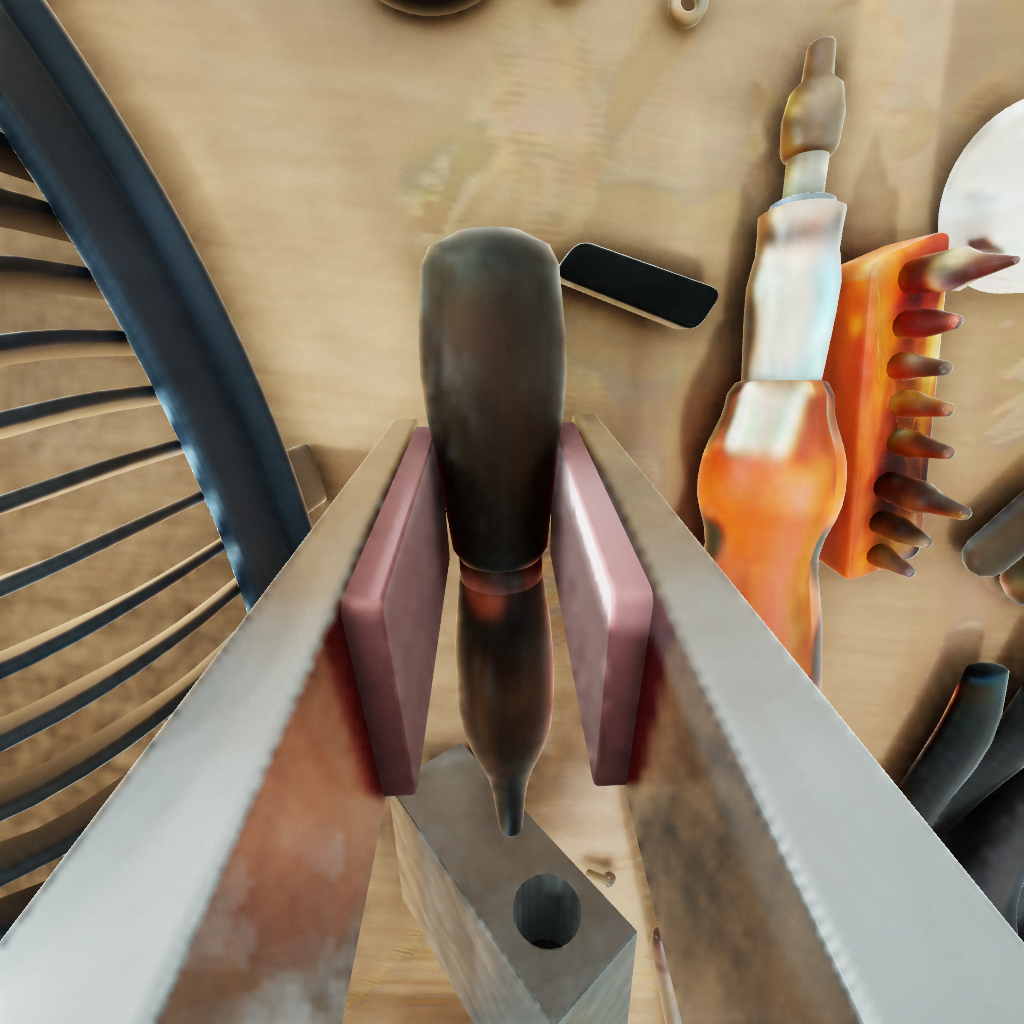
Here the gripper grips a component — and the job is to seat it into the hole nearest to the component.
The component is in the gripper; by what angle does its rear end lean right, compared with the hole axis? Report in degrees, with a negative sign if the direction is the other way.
-0.5
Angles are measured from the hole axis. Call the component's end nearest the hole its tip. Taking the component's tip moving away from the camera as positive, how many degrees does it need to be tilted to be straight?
-2.0°
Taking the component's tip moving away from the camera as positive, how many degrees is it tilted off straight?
2.0°
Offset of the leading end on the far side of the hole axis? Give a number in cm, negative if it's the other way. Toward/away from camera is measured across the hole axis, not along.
0.2
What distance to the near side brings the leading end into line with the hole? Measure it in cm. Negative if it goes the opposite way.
0.2
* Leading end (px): (510, 828)
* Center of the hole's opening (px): (546, 909)
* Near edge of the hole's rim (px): (548, 949)
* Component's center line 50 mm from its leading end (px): (503, 613)
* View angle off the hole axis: 31.9°
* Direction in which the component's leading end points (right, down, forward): [0.02, 0.93, 0.36]
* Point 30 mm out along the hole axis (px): (548, 800)
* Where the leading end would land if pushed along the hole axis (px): (512, 896)
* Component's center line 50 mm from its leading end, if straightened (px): (506, 608)
